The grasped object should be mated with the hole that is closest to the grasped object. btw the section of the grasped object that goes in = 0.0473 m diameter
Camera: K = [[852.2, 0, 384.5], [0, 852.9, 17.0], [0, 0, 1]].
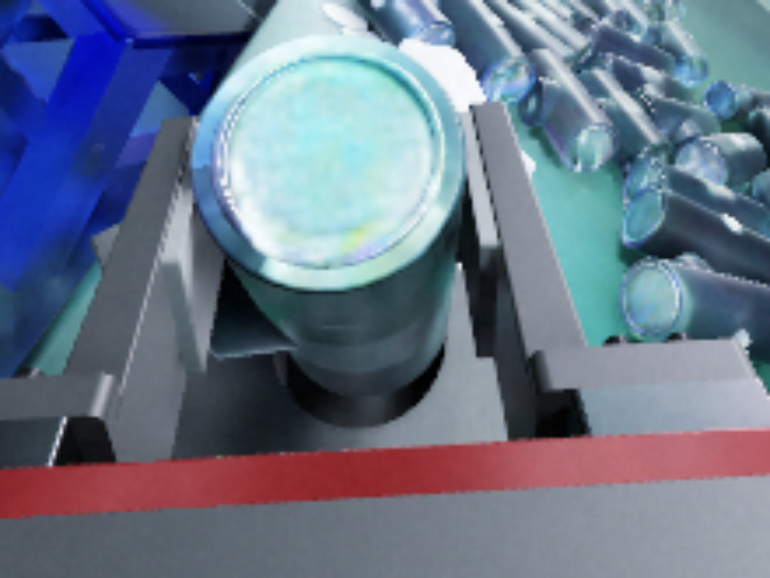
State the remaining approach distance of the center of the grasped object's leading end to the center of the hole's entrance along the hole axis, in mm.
Unclear at this size: roughly 0 to 12 mm. A closer look would help.
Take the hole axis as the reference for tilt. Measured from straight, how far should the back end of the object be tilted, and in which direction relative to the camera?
3.5°, away from the camera
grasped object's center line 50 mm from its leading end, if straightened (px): (348, 241)
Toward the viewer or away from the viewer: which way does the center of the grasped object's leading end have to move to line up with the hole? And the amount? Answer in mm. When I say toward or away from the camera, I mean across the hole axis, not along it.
toward, 5.8 mm
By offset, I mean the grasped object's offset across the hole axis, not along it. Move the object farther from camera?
No
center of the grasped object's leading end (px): (364, 306)
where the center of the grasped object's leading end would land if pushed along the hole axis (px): (365, 309)
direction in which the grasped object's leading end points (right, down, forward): [0.04, 0.53, 0.85]
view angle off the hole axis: 15.7°
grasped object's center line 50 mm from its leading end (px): (352, 253)
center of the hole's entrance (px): (359, 333)
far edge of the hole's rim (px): (337, 251)
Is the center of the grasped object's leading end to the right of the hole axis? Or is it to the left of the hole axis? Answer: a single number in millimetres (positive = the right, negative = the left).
3.4
